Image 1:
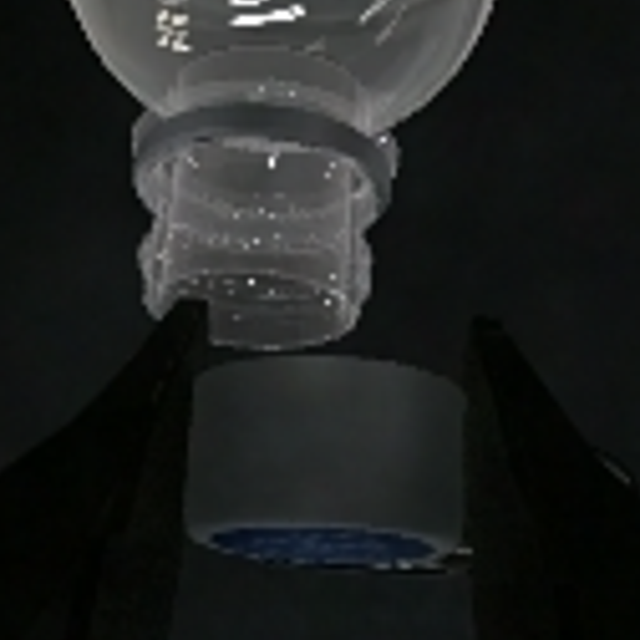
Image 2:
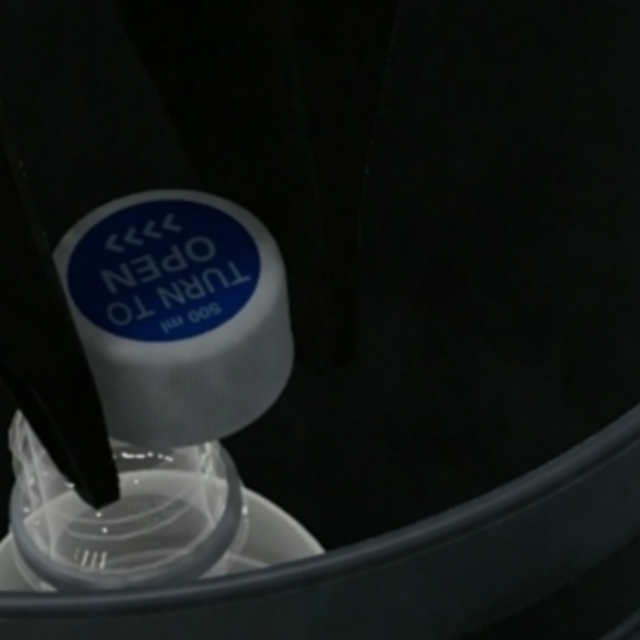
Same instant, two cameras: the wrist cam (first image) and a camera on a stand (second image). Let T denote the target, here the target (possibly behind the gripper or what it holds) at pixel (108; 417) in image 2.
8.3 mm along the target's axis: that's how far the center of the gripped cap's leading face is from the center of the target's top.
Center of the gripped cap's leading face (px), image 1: (327, 394)
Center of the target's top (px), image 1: (251, 312)
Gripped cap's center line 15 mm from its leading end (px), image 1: (322, 531)
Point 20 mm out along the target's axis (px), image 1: (237, 487)
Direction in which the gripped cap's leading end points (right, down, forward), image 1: [0.05, -0.89, 0.46]
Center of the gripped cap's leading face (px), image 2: (173, 356)
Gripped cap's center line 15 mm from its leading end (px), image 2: (164, 277)
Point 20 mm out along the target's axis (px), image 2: (88, 309)
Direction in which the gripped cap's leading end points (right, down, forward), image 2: [0.08, 0.62, 0.78]
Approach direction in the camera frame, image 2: [0.11, 0.66, 0.74]
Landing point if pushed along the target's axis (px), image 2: (180, 401)
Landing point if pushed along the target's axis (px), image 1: (330, 326)
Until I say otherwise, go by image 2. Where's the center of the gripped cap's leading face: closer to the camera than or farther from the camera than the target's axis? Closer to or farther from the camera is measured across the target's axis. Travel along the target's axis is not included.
Farther
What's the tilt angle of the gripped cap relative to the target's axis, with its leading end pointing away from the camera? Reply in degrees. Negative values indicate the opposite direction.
4
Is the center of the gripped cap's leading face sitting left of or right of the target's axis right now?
Right
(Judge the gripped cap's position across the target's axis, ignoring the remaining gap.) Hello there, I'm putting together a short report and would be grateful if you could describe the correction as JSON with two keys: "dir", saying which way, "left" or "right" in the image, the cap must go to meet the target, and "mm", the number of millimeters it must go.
{"dir": "left", "mm": 9.7}
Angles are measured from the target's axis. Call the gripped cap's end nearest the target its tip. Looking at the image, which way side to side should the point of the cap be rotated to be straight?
Right
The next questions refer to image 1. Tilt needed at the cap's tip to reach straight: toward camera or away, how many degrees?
Away, 4°
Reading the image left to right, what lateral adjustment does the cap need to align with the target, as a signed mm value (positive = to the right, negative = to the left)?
-9.3 mm
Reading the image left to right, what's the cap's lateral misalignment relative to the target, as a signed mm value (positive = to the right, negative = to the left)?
+9.3 mm
